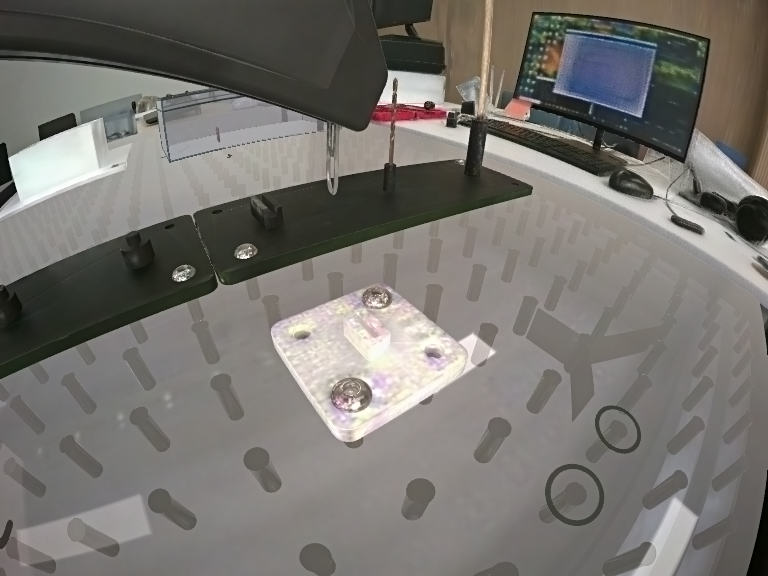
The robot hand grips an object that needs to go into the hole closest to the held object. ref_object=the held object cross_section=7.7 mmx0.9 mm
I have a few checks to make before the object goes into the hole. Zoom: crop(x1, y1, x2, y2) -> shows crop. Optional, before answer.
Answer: crop(180, 120, 460, 400)
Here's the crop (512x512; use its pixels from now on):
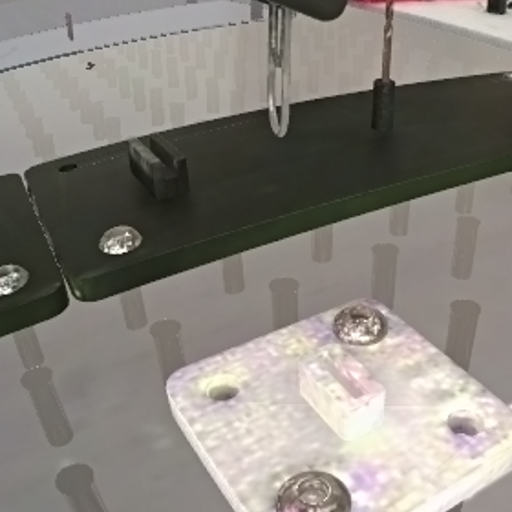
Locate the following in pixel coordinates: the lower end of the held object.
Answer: [277, 135]
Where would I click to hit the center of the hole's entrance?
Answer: [340, 373]
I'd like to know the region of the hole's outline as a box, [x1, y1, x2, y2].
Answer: [314, 350, 369, 398]
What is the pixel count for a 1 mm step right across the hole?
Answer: 7.4
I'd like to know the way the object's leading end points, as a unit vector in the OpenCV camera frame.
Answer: [-0.07, 0.81, 0.58]
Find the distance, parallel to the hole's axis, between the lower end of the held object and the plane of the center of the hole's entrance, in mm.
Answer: 32 mm
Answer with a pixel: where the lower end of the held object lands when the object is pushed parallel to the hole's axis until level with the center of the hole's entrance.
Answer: [286, 358]
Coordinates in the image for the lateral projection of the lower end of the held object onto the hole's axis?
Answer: [346, 145]
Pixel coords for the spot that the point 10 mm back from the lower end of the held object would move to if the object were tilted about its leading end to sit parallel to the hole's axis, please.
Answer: [276, 47]
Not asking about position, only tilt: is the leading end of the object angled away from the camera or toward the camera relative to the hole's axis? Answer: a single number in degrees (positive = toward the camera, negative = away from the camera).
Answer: 1
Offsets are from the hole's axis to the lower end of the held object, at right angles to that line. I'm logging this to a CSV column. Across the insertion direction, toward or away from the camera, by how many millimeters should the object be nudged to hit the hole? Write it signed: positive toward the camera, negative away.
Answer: 3
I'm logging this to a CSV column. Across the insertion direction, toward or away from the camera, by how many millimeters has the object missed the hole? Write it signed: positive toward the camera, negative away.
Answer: -3
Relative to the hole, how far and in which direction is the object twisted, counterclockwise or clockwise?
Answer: It's twisted 16° clockwise.
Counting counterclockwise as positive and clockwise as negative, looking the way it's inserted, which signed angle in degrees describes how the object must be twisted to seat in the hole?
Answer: 16°
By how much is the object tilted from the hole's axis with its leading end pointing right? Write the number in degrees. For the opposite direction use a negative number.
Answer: -1
